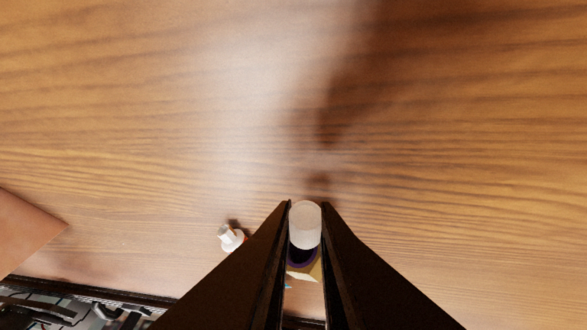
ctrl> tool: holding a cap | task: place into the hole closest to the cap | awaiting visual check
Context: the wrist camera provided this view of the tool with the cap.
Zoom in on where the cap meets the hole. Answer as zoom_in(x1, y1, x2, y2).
zoom_in(260, 190, 360, 290)
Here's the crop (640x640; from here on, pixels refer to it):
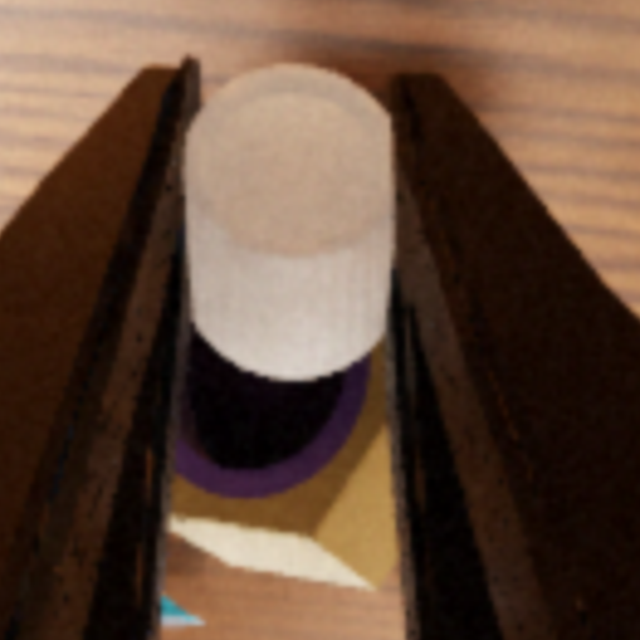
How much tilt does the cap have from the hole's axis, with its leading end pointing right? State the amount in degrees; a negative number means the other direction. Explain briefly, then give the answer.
Leading end at (289, 268)
10 mm back along its center line: (291, 206)
If it were straight, that would be at (255, 220)
The difference has a component of 35.3 px right
At about 13.01 px/mm, that's 35.3 / 13.01 = 2.7 mm
Its back end leans asin(2.7 / 10) = 16° that way, so its leading end points left
Answer: -16
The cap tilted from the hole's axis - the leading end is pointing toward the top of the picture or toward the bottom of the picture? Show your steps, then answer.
Leading end at (289, 268)
10 mm back along its center line: (291, 206)
If it were straight, that would be at (255, 220)
The difference has a component of 12.1 px toward the top of the picture
At about 12.98 px/mm, that's 12.1 / 12.98 = 0.9 mm
Its back end leans asin(0.9 / 10) = 5° that way, so its leading end points toward the bottom of the picture
Answer: down
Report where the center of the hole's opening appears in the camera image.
(250, 361)
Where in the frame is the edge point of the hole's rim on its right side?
(345, 351)
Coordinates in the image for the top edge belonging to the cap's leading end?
(285, 168)
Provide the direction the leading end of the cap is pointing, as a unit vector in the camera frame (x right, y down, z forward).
[0.03, 0.72, 0.69]
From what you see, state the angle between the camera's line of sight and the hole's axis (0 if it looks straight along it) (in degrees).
23°
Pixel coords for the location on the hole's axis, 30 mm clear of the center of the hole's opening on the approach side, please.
(140, 244)
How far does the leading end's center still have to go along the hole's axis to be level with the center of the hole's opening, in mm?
20.1 mm
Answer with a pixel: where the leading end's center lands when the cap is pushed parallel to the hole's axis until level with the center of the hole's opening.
(344, 344)
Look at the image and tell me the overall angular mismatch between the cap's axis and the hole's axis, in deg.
17°
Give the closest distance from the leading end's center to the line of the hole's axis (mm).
9.2 mm
